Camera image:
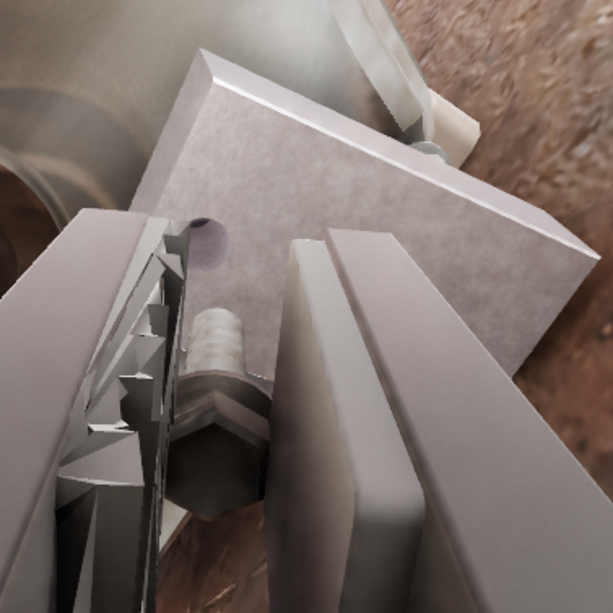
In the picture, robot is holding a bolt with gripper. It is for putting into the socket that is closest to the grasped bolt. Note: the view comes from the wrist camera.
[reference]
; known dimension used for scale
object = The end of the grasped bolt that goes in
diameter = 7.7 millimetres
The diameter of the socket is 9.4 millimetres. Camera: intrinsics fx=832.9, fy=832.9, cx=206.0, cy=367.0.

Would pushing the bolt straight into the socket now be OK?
No. Tilt the bolt's tail end 5 deg to the right and 9 deg away from the viewer, pivoting on its leading end. Move the bolt 0.9 mm to the right and 2.9 mm toward the viewer. Then push it straight in.
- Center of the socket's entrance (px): (202, 245)
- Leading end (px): (216, 334)
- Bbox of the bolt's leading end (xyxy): [188, 307, 244, 360]
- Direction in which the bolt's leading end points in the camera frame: [0.02, -0.40, 0.92]
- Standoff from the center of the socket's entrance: 24.0 mm
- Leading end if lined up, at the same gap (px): (218, 314)
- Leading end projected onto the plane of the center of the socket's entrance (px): (200, 263)
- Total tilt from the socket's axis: 11 deg
